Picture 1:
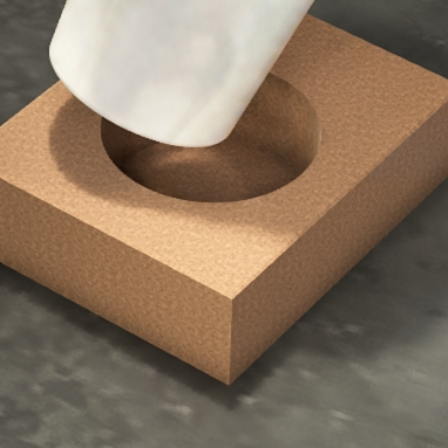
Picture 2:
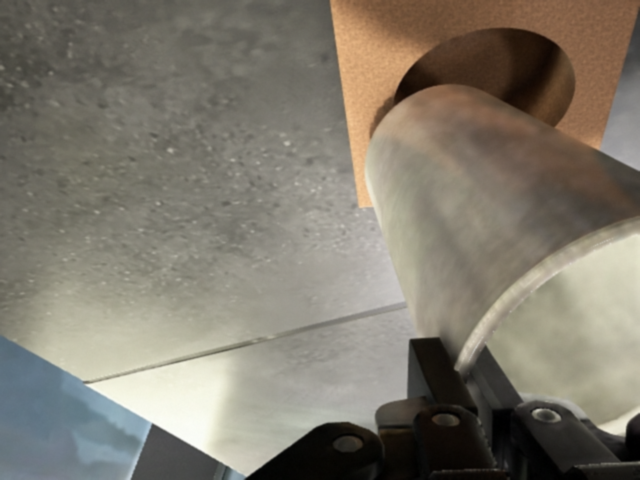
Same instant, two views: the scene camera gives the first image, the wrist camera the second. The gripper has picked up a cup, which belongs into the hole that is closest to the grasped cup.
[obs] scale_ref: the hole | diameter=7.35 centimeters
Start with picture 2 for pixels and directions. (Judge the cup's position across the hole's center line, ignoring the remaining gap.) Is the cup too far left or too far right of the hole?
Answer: left
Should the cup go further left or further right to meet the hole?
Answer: right
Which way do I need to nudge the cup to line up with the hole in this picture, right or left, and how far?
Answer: Right, 21 mm
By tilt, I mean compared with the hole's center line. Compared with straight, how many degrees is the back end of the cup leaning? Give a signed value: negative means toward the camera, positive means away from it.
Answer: -23°
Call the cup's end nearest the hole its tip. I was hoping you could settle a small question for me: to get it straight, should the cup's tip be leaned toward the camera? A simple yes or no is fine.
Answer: Yes
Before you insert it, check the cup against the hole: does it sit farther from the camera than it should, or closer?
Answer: Farther
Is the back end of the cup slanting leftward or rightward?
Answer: It slants rightward.
